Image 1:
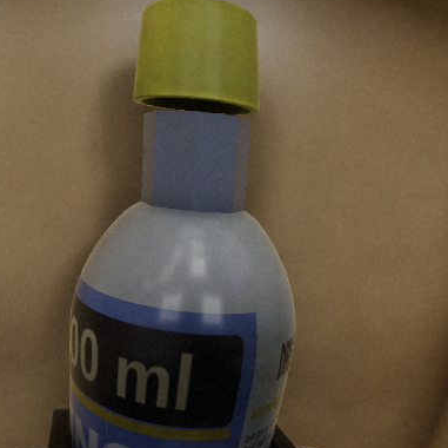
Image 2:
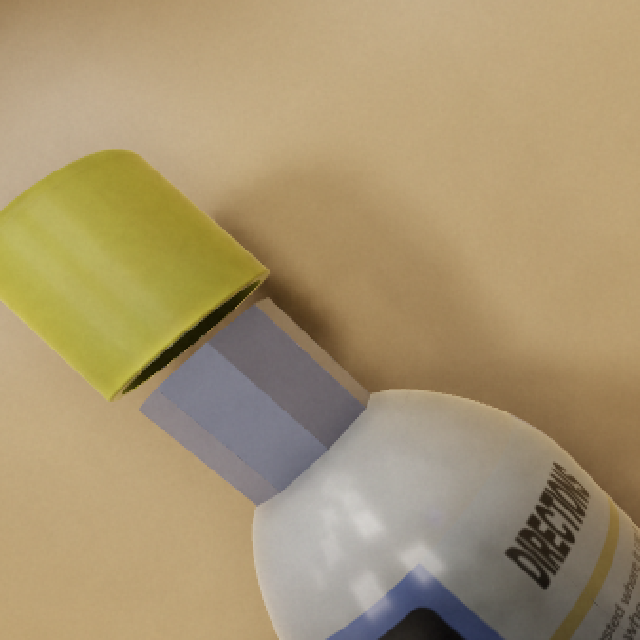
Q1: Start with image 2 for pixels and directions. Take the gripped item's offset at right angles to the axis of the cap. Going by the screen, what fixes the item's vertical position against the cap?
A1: Bring it higher
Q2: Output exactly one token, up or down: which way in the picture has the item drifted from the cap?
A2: down
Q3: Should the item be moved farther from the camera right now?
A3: Yes
